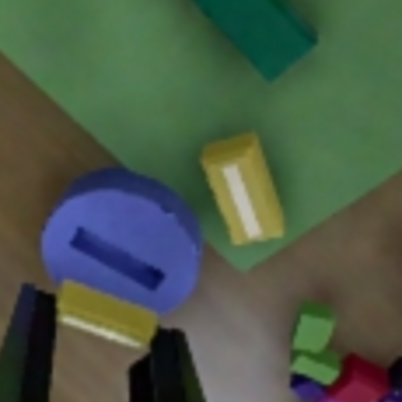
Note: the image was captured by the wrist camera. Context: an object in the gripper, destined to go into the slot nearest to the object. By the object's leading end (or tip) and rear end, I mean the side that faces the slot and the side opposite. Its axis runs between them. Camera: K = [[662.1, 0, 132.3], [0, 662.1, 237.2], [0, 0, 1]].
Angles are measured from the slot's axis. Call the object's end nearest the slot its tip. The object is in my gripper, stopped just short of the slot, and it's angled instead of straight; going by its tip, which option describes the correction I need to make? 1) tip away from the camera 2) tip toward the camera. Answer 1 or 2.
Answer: 1
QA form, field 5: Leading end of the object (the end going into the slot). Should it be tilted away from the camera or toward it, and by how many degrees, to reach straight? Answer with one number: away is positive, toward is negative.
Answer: 6.7°
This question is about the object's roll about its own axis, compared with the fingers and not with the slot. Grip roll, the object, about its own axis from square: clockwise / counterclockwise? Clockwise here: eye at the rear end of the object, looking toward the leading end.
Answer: Clockwise
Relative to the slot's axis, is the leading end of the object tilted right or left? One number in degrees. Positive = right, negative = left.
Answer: -9.2
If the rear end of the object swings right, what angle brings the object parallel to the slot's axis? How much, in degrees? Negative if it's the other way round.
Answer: -9.2
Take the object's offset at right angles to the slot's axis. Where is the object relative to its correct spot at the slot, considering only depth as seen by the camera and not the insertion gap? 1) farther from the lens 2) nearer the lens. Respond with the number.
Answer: 1
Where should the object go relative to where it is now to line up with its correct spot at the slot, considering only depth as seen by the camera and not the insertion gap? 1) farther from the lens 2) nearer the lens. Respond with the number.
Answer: 2
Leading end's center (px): (106, 302)
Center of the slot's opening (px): (117, 260)
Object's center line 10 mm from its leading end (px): (102, 327)
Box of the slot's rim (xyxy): [68, 226, 167, 292]
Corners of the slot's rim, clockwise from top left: (79, 226), (167, 275), (154, 292), (68, 244)
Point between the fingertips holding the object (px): (94, 335)
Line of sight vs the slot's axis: 39.4°
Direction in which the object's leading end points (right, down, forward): [0.08, -0.70, 0.71]
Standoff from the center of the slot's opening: 16 mm
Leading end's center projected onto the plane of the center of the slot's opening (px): (117, 272)
